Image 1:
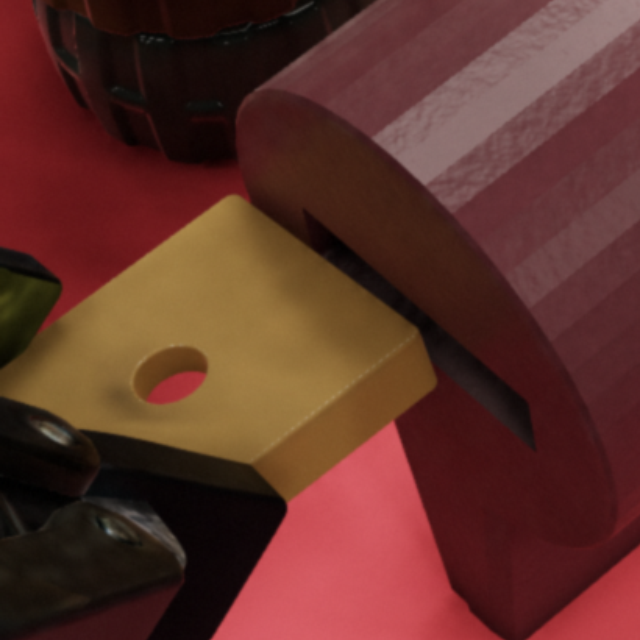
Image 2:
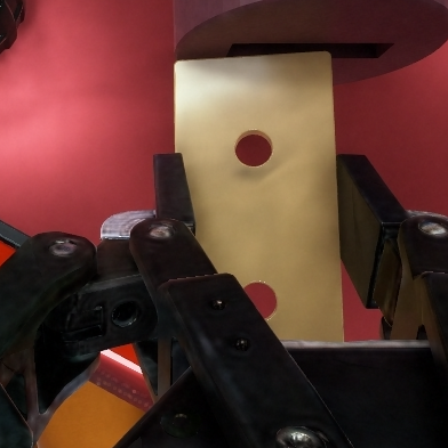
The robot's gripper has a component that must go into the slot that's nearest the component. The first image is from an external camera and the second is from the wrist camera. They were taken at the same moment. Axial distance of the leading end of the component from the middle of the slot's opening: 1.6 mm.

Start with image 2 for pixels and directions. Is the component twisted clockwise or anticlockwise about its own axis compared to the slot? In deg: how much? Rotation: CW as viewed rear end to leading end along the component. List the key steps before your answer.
Across its leading end, its midline runs from (175, 66) to (328, 56)
Matched to the slot, that would run from (175, 60) to (325, 62)
So it's rolled about 12° anticlockwise
So: 12 degrees anticlockwise

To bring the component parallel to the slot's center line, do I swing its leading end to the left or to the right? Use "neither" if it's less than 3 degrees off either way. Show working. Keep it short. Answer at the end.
Leading end at (250, 61)
50 mm back along its center line: (256, 250)
If it were straight, that would be at (258, 250)
The difference has a component of 2.6 px to the left
At about 4.0 px/mm, that's 2.6 / 4.0 = 0.6 mm
Its rear end leans asin(0.6 / 50) = 1° that way, so its leading end points to the right
So: neither

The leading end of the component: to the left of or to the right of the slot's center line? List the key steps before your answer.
Leading end at (250, 61), slot at (308, 51)
Gap along the axis ≈ 1.6 mm
Pushed straight in, it lands at (250, 55)
Its miss has a component of 57.7 px to the left
Scale that way ≈ 3.92 px/mm
Offset = 57.7 / 3.92 = 14.7 mm
So: left

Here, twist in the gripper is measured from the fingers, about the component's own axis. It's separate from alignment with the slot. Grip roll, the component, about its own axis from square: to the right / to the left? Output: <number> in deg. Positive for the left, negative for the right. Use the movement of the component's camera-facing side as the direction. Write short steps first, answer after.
Across its leading end, its midline runs from (175, 66) to (328, 56)
Square in the fingers, that would run from (175, 61) to (326, 61)
So it's rolled about 10° to the left
So: 10

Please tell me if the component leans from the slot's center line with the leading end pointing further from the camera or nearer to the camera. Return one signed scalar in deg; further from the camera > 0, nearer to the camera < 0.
0
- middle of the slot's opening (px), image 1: (417, 328)
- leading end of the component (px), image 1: (335, 284)
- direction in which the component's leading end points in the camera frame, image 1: [0.74, -0.59, 0.33]
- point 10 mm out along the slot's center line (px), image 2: (310, 88)
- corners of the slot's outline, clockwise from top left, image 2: (232, 43), (395, 42), (377, 58), (224, 59)
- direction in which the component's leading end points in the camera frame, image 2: [0.00, -0.99, 0.13]
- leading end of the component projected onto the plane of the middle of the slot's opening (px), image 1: (345, 276)

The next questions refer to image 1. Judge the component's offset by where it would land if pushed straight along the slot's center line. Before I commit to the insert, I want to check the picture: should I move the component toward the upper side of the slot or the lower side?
Move it toward the lower side in the picture.
